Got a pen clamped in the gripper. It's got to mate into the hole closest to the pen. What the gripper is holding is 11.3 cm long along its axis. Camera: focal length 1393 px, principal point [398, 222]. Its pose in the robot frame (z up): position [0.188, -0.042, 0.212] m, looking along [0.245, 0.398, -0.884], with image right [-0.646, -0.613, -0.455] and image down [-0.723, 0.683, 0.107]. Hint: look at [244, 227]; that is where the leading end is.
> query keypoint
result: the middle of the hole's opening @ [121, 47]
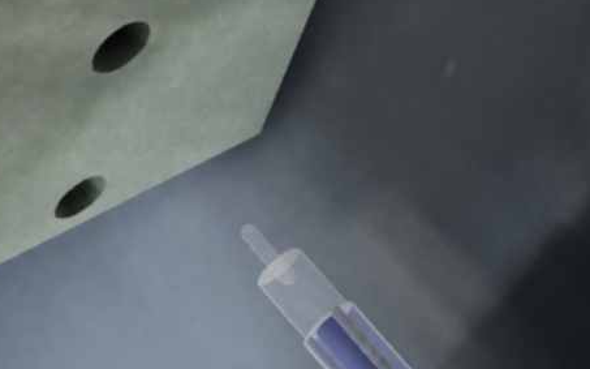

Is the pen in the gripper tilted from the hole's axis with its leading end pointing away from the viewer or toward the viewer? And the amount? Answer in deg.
Away, 1°
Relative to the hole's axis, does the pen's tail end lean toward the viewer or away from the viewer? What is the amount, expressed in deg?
Toward, 1°
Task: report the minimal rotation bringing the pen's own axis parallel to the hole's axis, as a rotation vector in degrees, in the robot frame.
[0, 0, -1]
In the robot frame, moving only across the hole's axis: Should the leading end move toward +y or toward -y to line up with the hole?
-y
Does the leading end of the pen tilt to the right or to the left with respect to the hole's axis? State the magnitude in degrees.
Left, 1°
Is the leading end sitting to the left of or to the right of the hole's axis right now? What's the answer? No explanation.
Left
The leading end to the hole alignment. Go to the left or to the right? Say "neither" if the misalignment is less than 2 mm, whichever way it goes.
Right
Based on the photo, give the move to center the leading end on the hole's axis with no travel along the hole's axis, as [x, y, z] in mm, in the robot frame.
[0.0, -2.9, -1.7]
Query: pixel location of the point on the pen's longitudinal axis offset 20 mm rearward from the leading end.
[335, 331]
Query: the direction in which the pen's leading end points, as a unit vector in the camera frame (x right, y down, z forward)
[-0.65, -0.71, 0.25]
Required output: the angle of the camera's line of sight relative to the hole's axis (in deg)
63°
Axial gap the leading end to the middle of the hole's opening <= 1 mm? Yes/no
No
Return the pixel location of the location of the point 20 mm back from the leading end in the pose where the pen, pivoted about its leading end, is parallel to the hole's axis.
[334, 332]
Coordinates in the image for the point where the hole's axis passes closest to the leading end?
[262, 211]
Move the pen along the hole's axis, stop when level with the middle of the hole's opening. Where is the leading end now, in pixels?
[103, 61]
